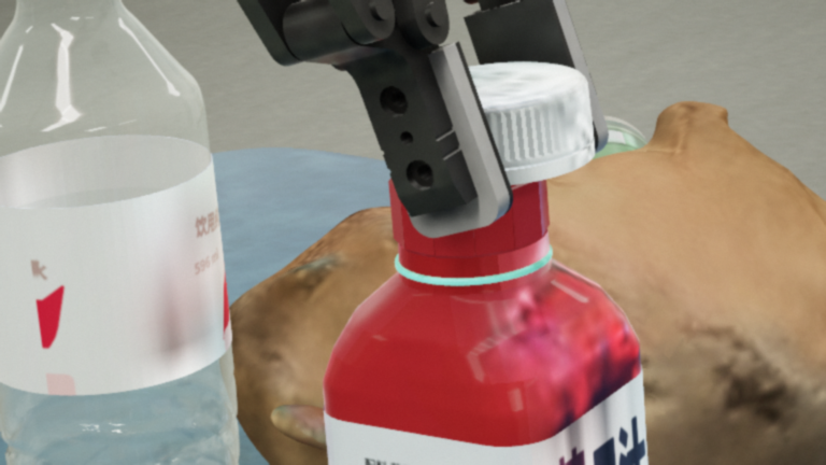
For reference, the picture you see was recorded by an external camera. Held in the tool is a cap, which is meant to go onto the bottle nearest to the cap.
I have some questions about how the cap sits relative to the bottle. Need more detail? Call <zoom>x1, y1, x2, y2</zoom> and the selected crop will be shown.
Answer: <zoom>360, 0, 730, 370</zoom>
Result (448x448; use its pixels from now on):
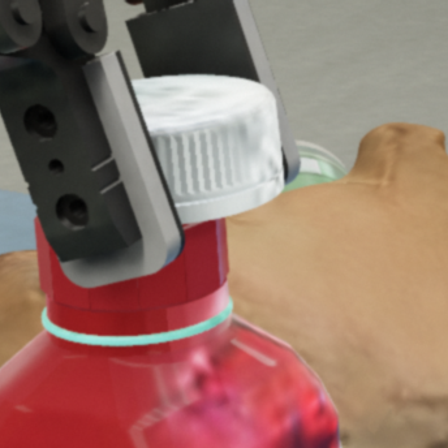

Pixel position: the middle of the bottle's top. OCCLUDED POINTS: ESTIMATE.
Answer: (129, 210)

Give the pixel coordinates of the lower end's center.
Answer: (171, 193)

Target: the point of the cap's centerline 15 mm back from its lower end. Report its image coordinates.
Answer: (163, 111)

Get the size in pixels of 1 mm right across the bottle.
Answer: 5.5

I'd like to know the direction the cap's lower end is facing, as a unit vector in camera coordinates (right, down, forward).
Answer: [0.10, 0.95, 0.30]

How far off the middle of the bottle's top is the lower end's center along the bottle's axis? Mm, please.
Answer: 6 mm

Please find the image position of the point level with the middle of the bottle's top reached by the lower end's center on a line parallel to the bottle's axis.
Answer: (173, 223)

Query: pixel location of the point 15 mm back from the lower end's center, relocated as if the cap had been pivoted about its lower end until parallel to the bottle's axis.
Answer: (165, 111)

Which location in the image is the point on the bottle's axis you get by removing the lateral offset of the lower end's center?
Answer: (127, 181)

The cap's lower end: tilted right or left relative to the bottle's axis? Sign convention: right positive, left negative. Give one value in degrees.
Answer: 1.1

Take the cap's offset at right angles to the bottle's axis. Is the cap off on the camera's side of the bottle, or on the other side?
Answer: the camera's side

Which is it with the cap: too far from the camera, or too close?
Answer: Too close to the camera, 10 mm.
